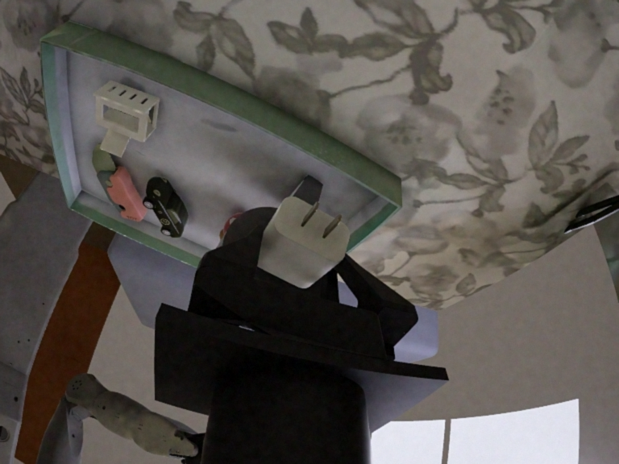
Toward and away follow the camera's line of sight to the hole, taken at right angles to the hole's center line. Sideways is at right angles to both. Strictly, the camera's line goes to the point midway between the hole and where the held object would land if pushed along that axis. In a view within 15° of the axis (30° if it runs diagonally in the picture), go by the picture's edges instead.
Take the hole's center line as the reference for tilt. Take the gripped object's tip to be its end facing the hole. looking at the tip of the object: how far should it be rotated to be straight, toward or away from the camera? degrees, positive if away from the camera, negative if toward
-3°
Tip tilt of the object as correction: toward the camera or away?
As correction, the tip should be tilted 3° toward the camera.
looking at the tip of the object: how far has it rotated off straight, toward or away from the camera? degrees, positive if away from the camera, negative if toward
+3°
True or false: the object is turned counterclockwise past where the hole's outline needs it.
True
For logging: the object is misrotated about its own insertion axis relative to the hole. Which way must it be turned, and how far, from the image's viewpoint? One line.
clockwise 2 degrees
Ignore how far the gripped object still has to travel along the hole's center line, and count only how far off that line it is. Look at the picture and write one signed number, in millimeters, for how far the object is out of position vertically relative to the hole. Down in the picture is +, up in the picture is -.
+3.7 mm
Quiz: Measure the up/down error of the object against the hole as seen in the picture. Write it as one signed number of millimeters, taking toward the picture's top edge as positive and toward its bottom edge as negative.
-3.7 mm
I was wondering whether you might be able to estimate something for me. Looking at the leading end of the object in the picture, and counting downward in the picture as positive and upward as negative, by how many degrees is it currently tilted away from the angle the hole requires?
+4°
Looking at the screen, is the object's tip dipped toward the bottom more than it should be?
Yes
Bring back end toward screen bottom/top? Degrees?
Toward screen bottom, 4°
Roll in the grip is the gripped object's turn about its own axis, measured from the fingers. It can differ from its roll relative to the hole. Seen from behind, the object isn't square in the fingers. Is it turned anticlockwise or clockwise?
clockwise
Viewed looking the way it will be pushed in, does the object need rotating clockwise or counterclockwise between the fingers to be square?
counterclockwise
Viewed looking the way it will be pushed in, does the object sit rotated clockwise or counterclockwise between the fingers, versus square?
clockwise
